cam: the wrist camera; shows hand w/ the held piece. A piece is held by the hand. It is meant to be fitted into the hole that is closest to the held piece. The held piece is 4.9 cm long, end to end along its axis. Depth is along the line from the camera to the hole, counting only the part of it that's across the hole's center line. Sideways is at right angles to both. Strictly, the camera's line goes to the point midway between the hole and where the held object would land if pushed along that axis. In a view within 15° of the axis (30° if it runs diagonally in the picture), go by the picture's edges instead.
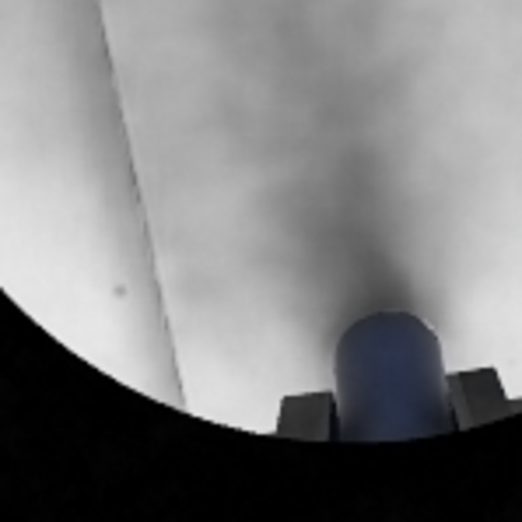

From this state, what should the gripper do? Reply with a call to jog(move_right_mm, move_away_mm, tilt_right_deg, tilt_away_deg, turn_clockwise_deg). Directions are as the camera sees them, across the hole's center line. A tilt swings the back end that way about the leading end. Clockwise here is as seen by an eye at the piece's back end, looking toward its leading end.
jog(-0.3, 2.1, 12, -4, 0)
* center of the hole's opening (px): (388, 363)
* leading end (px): (387, 358)
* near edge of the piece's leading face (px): (361, 317)
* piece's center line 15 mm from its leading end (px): (394, 412)
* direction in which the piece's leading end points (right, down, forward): [0.01, -0.45, 0.89]
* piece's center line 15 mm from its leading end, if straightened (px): (411, 396)
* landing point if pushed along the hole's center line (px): (383, 351)
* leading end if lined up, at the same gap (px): (392, 370)
